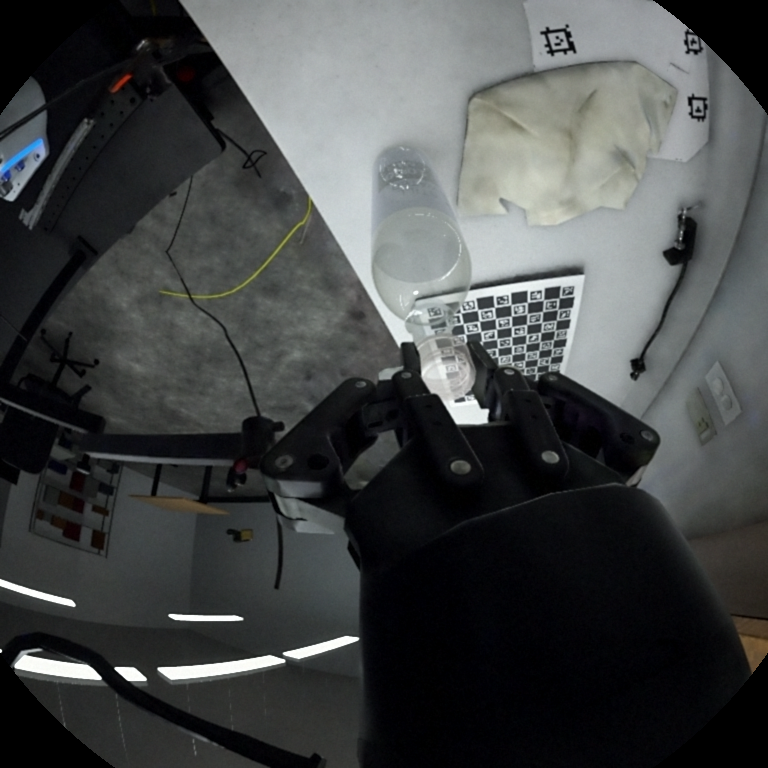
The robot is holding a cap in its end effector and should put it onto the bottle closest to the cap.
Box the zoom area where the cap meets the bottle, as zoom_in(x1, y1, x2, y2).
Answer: zoom_in(360, 270, 500, 410)
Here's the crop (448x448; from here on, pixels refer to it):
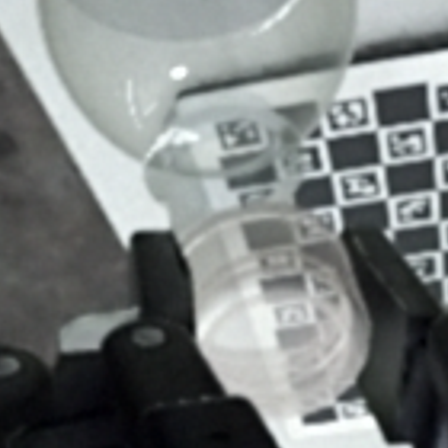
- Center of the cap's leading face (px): (257, 279)
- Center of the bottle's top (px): (226, 175)
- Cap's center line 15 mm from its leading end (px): (272, 337)
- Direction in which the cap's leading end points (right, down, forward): [-0.02, -0.67, 0.74]
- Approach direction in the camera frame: [-0.02, -0.84, 0.54]
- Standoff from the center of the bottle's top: 29.6 mm
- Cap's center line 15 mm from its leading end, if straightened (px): (268, 354)
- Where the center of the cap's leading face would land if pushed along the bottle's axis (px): (236, 150)
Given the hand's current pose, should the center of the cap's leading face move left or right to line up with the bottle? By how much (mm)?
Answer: Left, 2.7 mm
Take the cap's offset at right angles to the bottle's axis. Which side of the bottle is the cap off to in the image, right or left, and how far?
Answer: Right, 2.7 mm
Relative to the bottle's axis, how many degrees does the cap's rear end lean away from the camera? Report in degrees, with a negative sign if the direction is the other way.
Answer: -15
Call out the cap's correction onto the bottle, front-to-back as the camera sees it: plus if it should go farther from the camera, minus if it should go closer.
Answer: +6.2 mm
